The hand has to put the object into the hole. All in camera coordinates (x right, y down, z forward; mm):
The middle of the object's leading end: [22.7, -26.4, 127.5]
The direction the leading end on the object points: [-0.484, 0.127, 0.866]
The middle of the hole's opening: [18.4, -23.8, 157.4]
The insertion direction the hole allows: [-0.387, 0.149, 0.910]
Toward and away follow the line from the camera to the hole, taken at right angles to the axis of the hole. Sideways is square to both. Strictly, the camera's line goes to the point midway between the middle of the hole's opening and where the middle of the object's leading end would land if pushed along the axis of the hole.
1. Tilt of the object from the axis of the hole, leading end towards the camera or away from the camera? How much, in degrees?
towards, 5°

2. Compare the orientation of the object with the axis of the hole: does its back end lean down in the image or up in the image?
down

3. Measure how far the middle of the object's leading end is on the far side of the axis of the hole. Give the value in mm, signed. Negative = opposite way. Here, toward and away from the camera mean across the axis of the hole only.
-7.6
